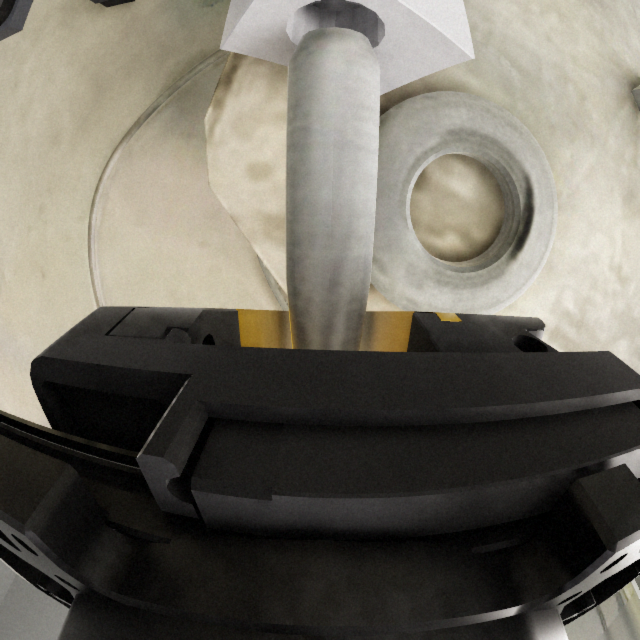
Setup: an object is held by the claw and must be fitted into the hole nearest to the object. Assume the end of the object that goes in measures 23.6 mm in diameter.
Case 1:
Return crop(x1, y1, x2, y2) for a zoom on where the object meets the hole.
crop(110, 0, 500, 390)
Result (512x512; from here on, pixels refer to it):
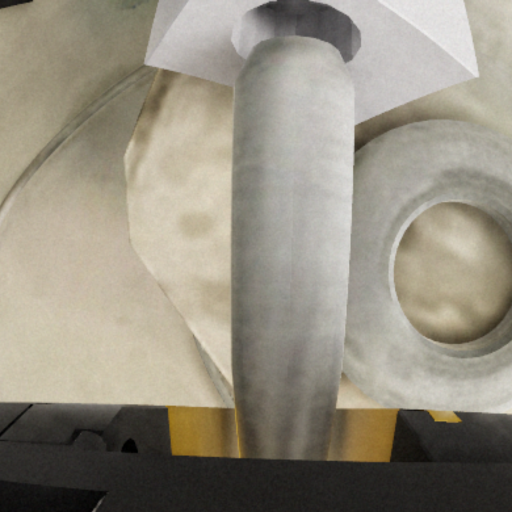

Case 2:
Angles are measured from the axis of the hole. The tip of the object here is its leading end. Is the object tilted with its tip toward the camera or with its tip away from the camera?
It's tilted 15° with its tip toward the camera.

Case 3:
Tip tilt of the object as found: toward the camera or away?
As found, the tip is tilted 15° toward the camera.

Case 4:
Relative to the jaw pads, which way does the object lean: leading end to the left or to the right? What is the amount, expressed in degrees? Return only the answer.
0°

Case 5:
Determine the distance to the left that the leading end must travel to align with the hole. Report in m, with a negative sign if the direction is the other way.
-0.0002

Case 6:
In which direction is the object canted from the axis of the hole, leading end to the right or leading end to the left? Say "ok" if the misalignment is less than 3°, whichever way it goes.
ok

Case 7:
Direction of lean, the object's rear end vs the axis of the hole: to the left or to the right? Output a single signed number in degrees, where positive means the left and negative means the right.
-1
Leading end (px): (294, 54)
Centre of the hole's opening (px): (296, 40)
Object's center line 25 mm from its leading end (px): (292, 163)
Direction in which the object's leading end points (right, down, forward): [0.02, -0.91, -0.42]
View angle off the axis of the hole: 48°
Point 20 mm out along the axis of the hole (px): (293, 114)
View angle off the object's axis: 65°
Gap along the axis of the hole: 0.0039 m
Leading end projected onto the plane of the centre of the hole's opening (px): (295, 41)
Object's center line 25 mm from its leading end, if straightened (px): (291, 153)
